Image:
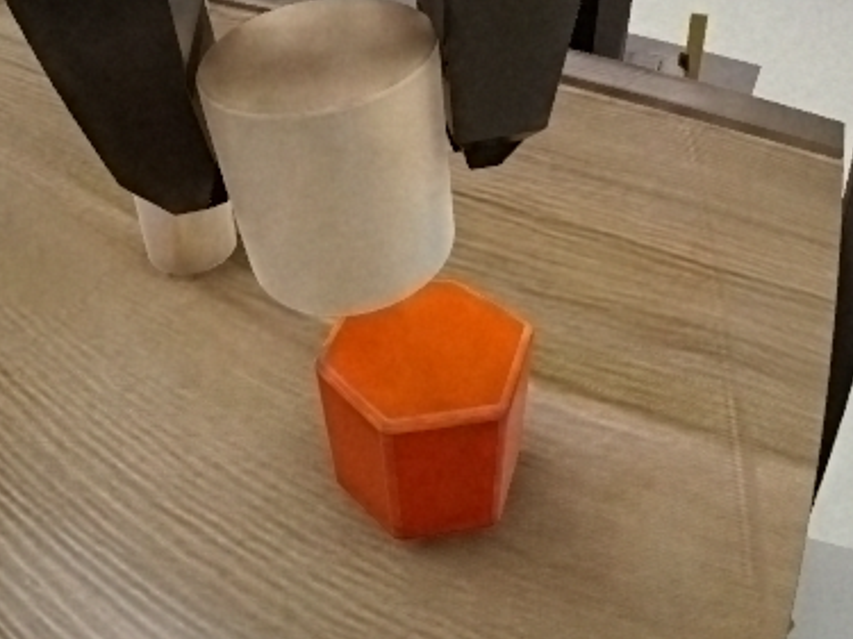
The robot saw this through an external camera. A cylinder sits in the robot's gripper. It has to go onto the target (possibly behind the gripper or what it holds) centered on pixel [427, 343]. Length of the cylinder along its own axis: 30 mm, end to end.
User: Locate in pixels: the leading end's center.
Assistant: (351, 239)
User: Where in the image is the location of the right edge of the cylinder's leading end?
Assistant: (454, 228)
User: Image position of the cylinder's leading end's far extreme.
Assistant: (353, 176)
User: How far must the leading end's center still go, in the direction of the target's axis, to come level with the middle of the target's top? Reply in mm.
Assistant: 36.2 mm
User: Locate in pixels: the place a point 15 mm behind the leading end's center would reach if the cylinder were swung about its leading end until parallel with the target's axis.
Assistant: (345, 145)
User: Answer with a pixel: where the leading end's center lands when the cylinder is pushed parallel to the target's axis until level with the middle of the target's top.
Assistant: (367, 407)
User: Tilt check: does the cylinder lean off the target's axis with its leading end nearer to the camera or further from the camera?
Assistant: Further
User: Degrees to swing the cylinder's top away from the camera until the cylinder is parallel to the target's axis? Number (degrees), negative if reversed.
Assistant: 5
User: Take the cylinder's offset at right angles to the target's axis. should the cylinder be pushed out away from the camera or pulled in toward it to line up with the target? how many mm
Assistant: pushed out away from the camera, 15.1 mm
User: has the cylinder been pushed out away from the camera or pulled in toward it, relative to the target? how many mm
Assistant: pulled in toward the camera, 15.1 mm
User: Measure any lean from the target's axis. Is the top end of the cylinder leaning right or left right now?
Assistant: Left
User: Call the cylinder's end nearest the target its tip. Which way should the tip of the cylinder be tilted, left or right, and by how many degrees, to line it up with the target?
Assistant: Left, 6 degrees
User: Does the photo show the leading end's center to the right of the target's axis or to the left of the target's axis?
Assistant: Left
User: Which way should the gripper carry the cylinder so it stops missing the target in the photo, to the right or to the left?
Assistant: It should carry it to the right.
